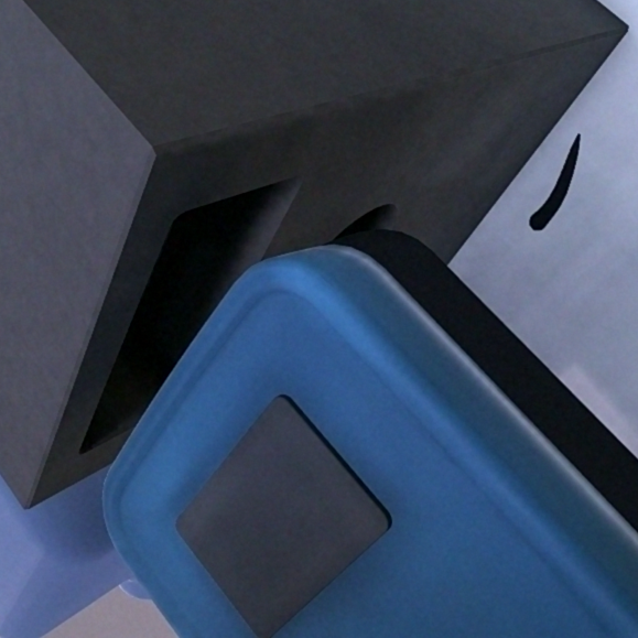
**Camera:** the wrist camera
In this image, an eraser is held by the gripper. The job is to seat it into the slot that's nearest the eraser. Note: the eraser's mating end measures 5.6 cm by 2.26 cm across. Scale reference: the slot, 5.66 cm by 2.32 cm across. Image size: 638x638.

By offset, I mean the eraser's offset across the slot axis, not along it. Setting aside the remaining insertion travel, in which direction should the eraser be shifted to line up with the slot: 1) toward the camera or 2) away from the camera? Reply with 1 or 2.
2
